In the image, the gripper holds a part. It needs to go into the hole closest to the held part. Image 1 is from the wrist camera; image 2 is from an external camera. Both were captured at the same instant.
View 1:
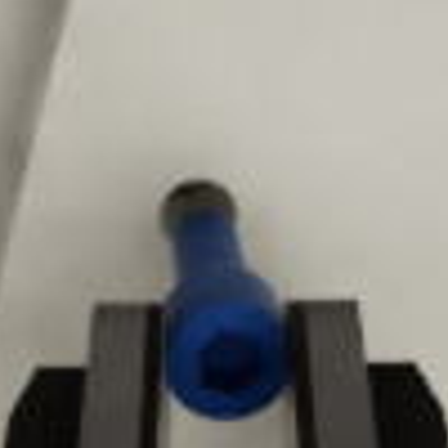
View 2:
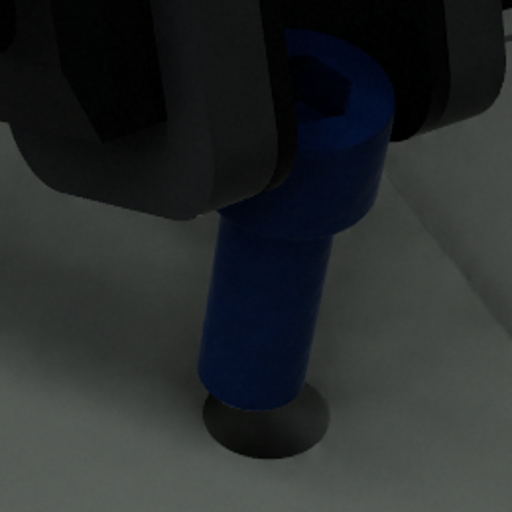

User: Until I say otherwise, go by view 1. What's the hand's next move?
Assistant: Tilt the part's back end 6° away from the camera, pivoting on its leading end. Shift the part 1.5 mm towards the camera. Then push it straight in.
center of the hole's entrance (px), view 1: [197, 216]
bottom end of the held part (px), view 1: [204, 239]
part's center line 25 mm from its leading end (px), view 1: [227, 353]
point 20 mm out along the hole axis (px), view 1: [219, 316]
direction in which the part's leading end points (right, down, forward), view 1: [-0.10, -0.21, 0.97]
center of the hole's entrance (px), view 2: [266, 413]
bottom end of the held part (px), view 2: [250, 375]
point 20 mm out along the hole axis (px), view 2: [278, 193]
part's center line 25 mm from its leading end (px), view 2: [297, 107]
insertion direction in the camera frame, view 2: [-0.03, 0.76, 0.65]
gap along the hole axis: 2.8 mm
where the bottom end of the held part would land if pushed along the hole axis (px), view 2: [249, 403]
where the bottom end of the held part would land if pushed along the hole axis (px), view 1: [201, 227]
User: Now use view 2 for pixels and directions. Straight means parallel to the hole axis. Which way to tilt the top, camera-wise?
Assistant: Away from the camera.
